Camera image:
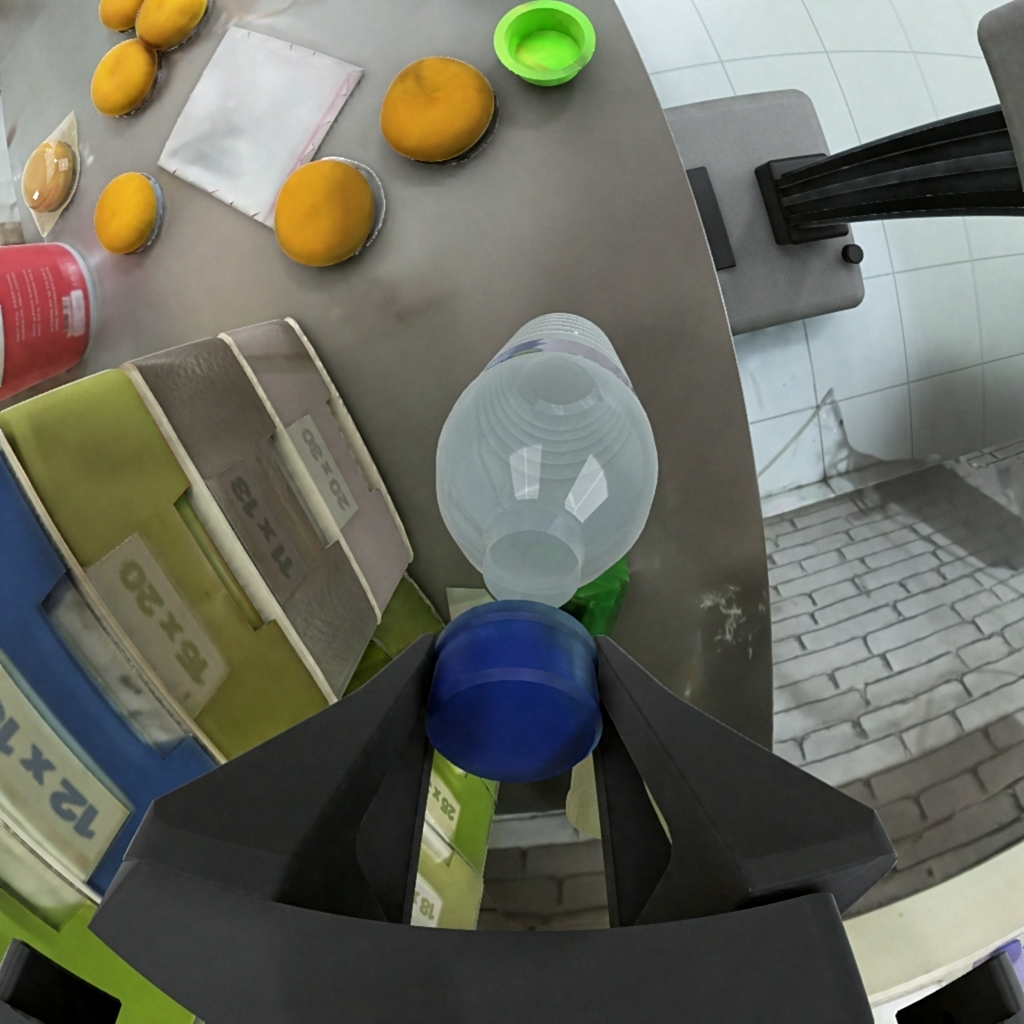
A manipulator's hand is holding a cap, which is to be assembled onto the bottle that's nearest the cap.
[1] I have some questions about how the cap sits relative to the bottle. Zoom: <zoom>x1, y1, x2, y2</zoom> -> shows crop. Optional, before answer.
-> <zoom>330, 400, 680, 750</zoom>
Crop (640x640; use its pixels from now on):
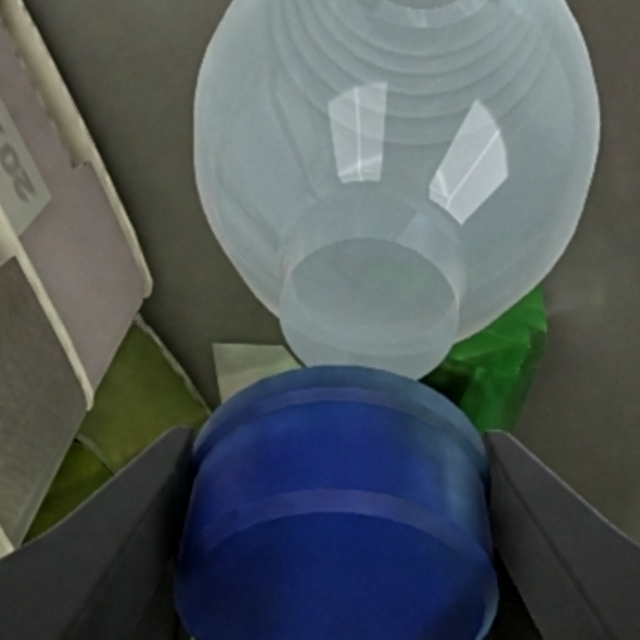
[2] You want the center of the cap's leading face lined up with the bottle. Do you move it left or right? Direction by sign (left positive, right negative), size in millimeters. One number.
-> 0
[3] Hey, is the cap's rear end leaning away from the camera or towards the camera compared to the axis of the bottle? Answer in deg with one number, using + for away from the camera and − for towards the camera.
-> -1
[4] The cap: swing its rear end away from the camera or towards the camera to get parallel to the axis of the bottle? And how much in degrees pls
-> 1° away
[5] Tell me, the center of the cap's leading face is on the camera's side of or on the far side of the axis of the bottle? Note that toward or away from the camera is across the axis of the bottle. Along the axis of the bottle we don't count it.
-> Far side
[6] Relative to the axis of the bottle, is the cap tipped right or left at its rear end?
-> Right
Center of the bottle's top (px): (368, 317)
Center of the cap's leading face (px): (339, 486)
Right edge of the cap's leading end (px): (487, 498)
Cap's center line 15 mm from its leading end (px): (336, 581)
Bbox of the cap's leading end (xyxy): [190, 364, 489, 585]
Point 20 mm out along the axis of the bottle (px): (355, 403)
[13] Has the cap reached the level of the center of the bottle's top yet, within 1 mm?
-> No
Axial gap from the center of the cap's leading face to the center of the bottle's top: 33 mm
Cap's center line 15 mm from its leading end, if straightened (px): (324, 581)
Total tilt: 5°
